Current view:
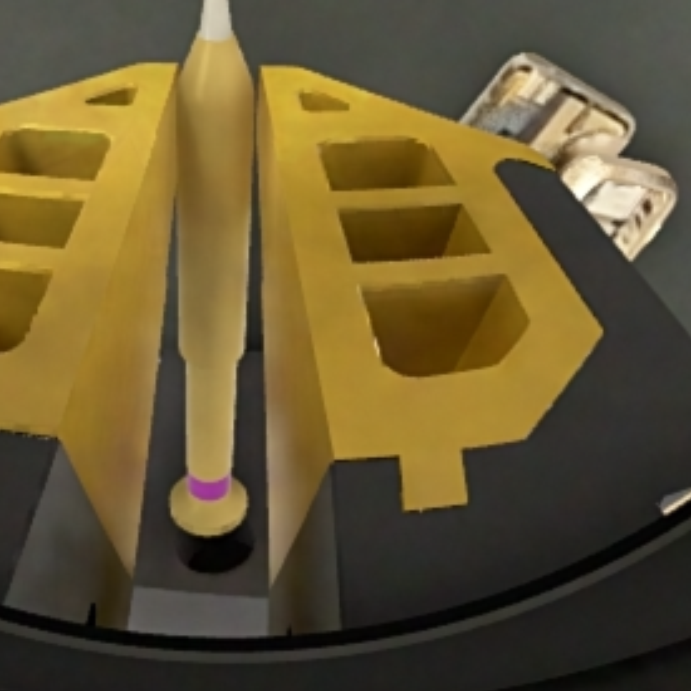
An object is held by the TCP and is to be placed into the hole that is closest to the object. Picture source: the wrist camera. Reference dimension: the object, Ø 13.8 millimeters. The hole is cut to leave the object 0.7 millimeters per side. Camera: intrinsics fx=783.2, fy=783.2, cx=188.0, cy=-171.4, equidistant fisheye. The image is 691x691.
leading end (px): [208, 509]
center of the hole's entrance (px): [214, 541]
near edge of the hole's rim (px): [225, 572]
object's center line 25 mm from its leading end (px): [209, 437]
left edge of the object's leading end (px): [171, 515]
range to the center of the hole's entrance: 16.8 cm
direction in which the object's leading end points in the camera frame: [0.00, 0.99, 0.15]
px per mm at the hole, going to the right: 5.3
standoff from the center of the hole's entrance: 7.4 mm
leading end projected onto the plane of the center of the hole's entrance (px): [214, 526]
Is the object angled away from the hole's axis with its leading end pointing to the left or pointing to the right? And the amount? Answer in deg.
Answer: left, 9°
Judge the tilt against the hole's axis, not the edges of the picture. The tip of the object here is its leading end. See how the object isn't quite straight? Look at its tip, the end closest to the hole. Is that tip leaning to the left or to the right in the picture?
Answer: Left
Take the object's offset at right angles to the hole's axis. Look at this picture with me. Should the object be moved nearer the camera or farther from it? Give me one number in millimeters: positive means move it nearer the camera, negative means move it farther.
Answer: +3.8 mm
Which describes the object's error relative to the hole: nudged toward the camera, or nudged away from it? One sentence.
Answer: It's nudged away from the camera.
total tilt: 9°
